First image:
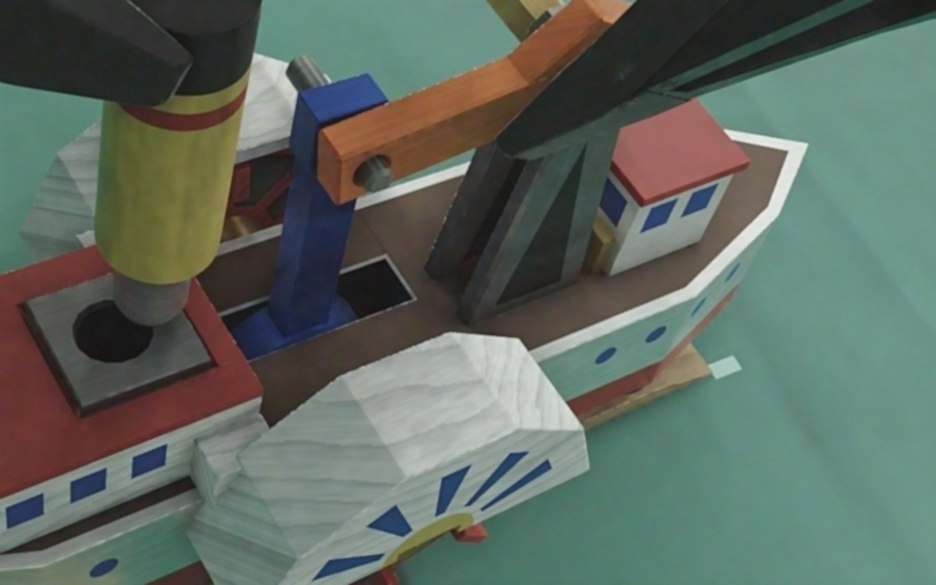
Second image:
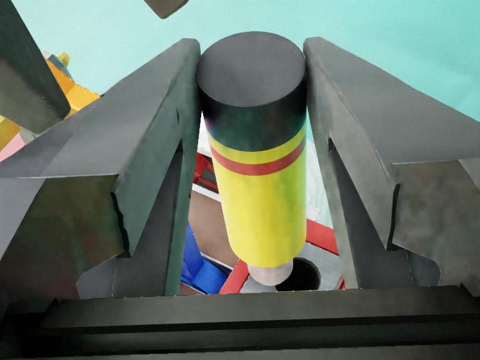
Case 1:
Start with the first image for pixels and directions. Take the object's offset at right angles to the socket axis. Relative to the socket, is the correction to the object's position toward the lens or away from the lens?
Toward the lens
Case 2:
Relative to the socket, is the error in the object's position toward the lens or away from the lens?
Away from the lens
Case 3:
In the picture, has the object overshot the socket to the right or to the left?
It has overshot to the right.
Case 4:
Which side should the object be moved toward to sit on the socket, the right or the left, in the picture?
left
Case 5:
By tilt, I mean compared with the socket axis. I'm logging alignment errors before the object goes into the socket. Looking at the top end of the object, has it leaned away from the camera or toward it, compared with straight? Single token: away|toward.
toward
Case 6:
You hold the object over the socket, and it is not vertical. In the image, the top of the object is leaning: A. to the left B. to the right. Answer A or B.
B
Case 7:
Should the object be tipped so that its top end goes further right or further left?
left
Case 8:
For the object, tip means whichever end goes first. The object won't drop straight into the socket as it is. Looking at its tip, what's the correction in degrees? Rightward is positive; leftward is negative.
+1.7°
